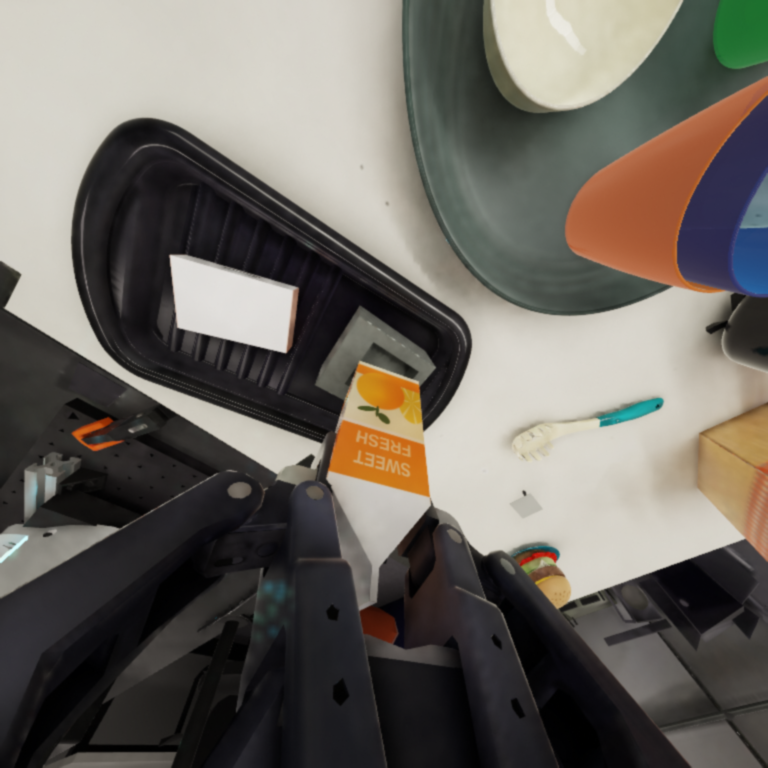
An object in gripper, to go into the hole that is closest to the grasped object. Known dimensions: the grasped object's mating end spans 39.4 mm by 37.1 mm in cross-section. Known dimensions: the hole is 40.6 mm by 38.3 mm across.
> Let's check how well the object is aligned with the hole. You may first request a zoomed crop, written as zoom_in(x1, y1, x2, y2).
zoom_in(170, 300, 570, 700)
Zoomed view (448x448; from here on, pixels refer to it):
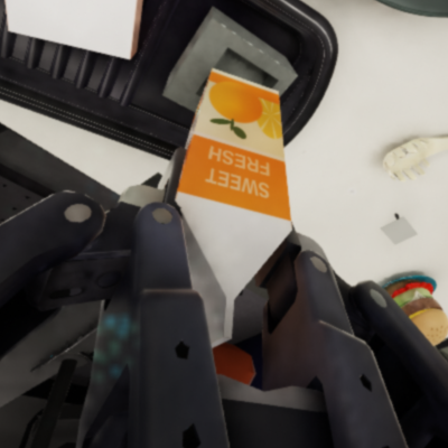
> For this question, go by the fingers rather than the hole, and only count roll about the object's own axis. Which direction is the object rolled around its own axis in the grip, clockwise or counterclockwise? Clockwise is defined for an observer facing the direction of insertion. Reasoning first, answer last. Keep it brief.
Across its leading end, its midline runs from (202, 92) to (265, 113)
Square in the fingers, that would run from (204, 89) to (263, 116)
So it's rolled about 7° counterclockwise
Answer: Counterclockwise
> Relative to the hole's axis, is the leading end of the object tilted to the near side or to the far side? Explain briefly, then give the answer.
If it were straight, the object would be seen about 31° from end-on
It's seen about 40° from end-on
Its back end leans 40 - 31 = 9° to the far side, so its leading end points to the near side
Answer: Near side
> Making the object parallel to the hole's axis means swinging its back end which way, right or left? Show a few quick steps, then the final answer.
Leading end at (234, 103)
50 mm back along its center line: (225, 176)
If it were straight, that would be at (242, 164)
The difference has a component of 18.9 px left
At about 2.34 px/mm, that's 18.9 / 2.34 = 8.1 mm
Its back end leans asin(8.1 / 50) = 9° that way, so its leading end points right
Answer: Right
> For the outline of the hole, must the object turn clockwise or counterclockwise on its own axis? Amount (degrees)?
Clockwise, 15°
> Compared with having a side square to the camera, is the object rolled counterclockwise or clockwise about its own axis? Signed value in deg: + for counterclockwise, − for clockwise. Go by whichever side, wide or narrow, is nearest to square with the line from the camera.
-15
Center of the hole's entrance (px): (237, 87)
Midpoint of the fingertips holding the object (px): (218, 181)
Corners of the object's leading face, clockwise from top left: (212, 67), (279, 91), (253, 133), (194, 114)
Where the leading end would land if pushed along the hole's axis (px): (232, 87)
